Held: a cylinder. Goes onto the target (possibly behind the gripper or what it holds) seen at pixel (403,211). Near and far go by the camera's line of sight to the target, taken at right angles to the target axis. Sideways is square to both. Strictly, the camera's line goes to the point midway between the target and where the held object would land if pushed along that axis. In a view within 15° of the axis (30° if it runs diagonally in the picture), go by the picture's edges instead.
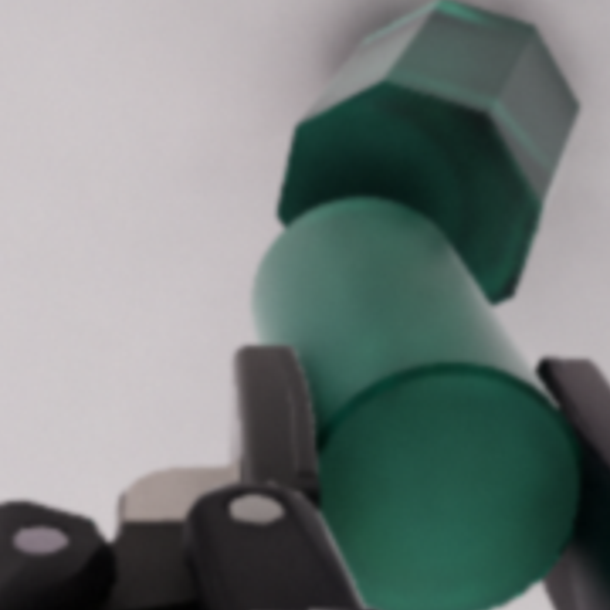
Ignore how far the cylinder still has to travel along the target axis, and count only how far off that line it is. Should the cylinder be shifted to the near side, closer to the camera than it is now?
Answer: Yes
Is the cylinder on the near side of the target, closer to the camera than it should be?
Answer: No
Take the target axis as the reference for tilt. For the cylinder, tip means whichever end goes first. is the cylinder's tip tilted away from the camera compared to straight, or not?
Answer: yes
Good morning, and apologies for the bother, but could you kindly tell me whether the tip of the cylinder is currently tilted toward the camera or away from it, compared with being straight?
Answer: Away
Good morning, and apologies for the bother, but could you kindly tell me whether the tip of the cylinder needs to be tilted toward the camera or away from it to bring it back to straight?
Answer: Toward
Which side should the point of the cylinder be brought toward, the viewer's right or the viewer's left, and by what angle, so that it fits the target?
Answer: The viewer's right, 16°
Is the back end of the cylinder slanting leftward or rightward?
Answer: It slants rightward.
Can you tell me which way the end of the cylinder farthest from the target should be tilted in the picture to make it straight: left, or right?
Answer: Left
